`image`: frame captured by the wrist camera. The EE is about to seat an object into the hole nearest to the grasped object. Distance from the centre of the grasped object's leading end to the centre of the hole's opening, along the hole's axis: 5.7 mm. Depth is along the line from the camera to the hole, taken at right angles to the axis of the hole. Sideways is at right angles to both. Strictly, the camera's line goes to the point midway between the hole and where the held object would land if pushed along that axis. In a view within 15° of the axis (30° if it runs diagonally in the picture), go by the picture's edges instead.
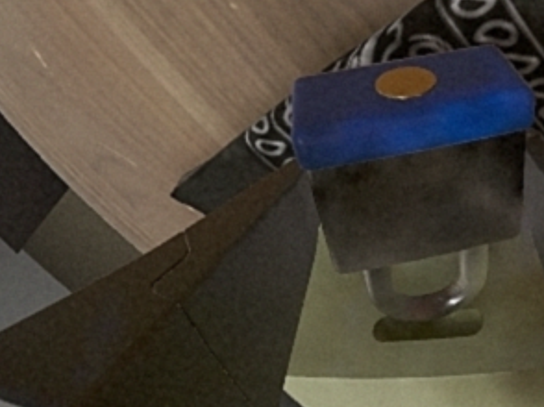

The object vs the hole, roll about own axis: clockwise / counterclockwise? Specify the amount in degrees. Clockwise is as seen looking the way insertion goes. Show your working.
Across its leading end, its midline runs from [407, 319] to [454, 308]
Matched to the hole, that would run from [407, 313] to [455, 314]
So it's rolled about 18° counterclockwise
Answer: counterclockwise, 18°
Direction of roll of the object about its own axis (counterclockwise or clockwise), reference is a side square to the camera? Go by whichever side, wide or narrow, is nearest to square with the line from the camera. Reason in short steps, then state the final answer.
Across its leading end, its midline runs from [407, 319] to [454, 308]
Square to the camera, that would run from [407, 316] to [455, 311]
So it's rolled about 8° counterclockwise
Answer: counterclockwise
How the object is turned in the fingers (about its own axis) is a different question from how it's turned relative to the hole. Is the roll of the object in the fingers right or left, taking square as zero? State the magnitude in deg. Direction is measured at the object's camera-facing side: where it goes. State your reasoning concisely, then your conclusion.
Across its leading end, its midline runs from [407, 319] to [454, 308]
Square in the fingers, that would run from [407, 315] to [455, 312]
So it's rolled about 10° right
Answer: right, 10°
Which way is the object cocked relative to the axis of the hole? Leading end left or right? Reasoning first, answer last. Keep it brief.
Leading end at [431, 314]
50 mm back along its center line: [415, 171]
If it were straight, that would be at [359, 181]
The difference has a component of 53.4 px right
At about 4.96 px/mm, that's 53.4 / 4.96 = 10.8 mm
Its rear end leans asin(10.8 / 50) = 12° that way, so its leading end points left
Answer: left
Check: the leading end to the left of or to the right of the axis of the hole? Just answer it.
right
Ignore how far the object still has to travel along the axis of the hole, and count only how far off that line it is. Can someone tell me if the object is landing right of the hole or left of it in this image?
It's landing right of it.
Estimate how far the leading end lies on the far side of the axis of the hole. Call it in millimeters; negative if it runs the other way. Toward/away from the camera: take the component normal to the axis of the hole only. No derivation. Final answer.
-1.4
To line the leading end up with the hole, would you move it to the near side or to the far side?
far side
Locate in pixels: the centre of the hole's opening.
[426, 326]
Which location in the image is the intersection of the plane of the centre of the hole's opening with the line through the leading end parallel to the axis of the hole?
[437, 324]
